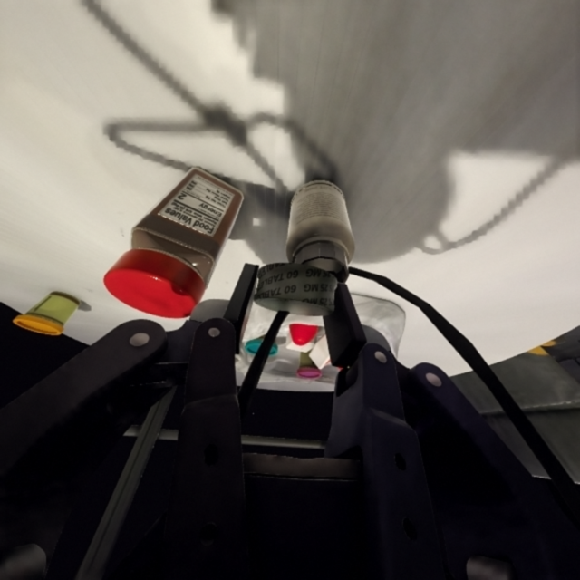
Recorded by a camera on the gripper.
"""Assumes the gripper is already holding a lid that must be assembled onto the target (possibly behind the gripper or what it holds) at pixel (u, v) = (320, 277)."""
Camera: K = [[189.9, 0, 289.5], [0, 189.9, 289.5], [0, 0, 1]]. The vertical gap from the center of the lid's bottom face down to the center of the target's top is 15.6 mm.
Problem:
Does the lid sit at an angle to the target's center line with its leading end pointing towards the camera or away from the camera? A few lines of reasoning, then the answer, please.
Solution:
Leading end at (297, 279)
10 mm back along its center line: (294, 298)
If it were straight, that would be at (296, 295)
The difference has a component of 4.5 px away from the camera
At about 1.23 px/mm, that's 4.5 / 1.23 = 3.7 mm
Its back end leans asin(3.7 / 10) = 22° that way, so its leading end points towards the camera
Answer: Towards

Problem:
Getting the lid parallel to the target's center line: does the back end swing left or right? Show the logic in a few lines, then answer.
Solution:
Leading end at (297, 279)
10 mm back along its center line: (294, 298)
If it were straight, that would be at (296, 295)
The difference has a component of 2.4 px left
At about 2.08 px/mm, that's 2.4 / 2.08 = 1.2 mm
Its back end leans asin(1.2 / 10) = 7° that way, so its leading end points right
Answer: Right

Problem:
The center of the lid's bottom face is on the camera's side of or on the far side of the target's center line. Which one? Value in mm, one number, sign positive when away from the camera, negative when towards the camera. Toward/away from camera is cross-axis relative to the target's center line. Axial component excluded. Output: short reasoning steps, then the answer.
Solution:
Leading end at (297, 279), target at (320, 277)
Gap along the axis ≈ 15.6 mm
Pushed straight on, it lands at (298, 258)
Its miss has a component of 19.1 px towards the camera
Scale that way ≈ 1.21 px/mm
Offset = 19.1 / 1.21 = 15.8 mm
Answer: -15.8

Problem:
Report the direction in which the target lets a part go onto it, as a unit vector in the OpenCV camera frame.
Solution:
[0.06, -0.79, 0.61]

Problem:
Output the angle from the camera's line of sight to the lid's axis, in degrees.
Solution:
71

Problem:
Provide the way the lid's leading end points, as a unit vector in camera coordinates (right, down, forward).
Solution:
[0.14, -0.95, 0.27]
